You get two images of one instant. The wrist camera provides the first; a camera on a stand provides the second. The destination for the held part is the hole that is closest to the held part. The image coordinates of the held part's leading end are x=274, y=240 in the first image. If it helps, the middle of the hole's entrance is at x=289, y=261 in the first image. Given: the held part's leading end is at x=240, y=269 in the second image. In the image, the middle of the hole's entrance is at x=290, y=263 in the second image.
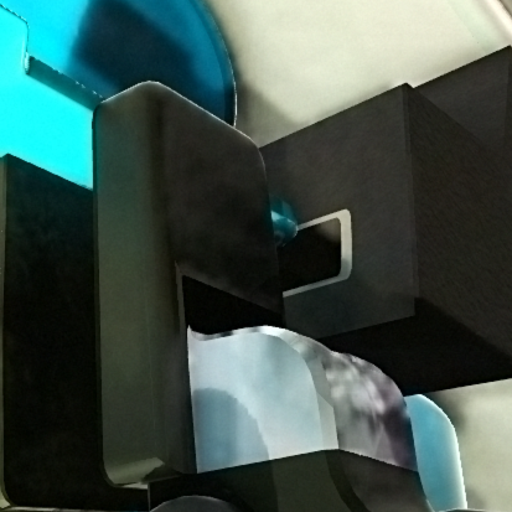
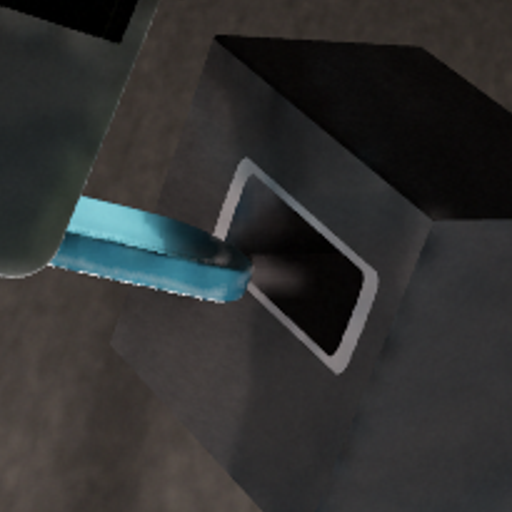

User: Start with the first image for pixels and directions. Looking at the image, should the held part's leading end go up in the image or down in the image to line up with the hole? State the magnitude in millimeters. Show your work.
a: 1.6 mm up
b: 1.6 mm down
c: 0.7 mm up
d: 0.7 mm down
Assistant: Leading end at x=274, y=240, hole at x=289, y=261
Gap along the axis ≈ 4.5 mm
Pushed straight in, it lands at x=295, y=251
Its miss has a component of 11.3 px up in the image
Scale that way ≈ 6.96 px/mm
Offset = 11.3 / 6.96 = 1.6 mm
Answer: b
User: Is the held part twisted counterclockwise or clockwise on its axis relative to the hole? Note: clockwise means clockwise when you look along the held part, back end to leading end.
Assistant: counterclockwise
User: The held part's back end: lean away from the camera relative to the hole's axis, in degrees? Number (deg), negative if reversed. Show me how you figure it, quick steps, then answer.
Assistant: If it were straight, the held part would be seen about 48° from end-on
It's seen about 36° from end-on
Its back end leans 48 - 36 = 12° toward the camera, so its leading end points away from the camera
Answer: -12
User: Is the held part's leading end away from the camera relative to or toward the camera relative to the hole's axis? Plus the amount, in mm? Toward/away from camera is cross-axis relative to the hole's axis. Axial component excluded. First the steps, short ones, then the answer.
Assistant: The first image: leading end at x=274, y=240, hole at x=289, y=261
The second image: leading end at x=240, y=269, hole at x=290, y=263
Let g be the gap along the axis, d the offset away from the first image's camera, and s the offset downward in the first image
s ≈ -1.6 mm
In the first image it looks 3.2 mm out along the axis: 0.73 g + 0.68 d + 0.01 s = 3.2
In the second image it looks 4.5 mm out along the axis: 0.77 g - 0.25 d - 0.59 s = 4.5
Solving: g = 4.6 mm, d = -0.2 mm
Answer: toward, 0.2 mm
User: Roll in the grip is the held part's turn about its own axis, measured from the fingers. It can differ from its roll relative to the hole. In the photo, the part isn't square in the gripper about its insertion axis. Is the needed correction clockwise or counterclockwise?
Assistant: Clockwise
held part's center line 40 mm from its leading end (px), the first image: x=78, y=142
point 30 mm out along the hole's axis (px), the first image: x=130, y=180
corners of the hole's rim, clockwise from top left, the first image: x=243, y=249, x=341, y=215, x=341, y=274, x=240, y=304
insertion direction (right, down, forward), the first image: [0.72, 0.41, 0.56]
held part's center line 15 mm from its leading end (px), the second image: x=97, y=236
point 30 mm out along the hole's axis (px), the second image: x=7, y=269
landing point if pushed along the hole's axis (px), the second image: x=279, y=268
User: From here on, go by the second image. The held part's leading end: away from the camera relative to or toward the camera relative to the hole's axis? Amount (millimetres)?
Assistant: away, 1.6 mm
